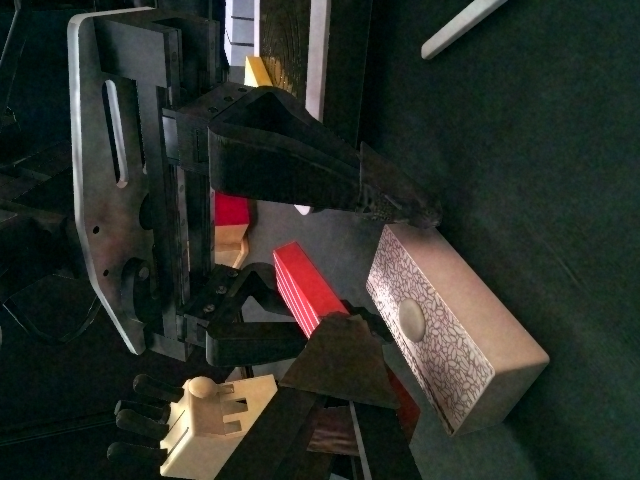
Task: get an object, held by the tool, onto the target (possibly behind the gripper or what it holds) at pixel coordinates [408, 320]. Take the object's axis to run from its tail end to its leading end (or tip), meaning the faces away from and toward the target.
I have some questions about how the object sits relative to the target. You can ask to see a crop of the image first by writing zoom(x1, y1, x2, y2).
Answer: zoom(170, 170, 480, 480)
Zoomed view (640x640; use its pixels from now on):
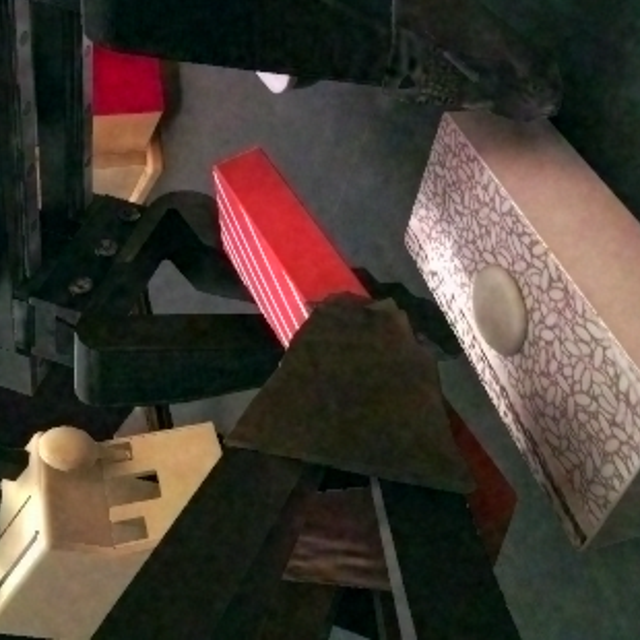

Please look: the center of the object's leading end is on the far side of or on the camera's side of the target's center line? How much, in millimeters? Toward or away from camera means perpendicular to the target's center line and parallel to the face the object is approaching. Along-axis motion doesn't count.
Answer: 3 mm to the far side

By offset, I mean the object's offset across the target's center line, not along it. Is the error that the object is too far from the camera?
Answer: Yes
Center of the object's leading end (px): (362, 330)
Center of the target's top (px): (492, 310)
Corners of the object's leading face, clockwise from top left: (258, 142), (523, 496), (495, 568), (264, 230)
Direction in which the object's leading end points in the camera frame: [0.87, -0.34, 0.35]
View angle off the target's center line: 59.7°
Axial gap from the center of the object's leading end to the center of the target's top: 23 mm
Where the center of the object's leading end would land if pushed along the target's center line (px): (482, 310)
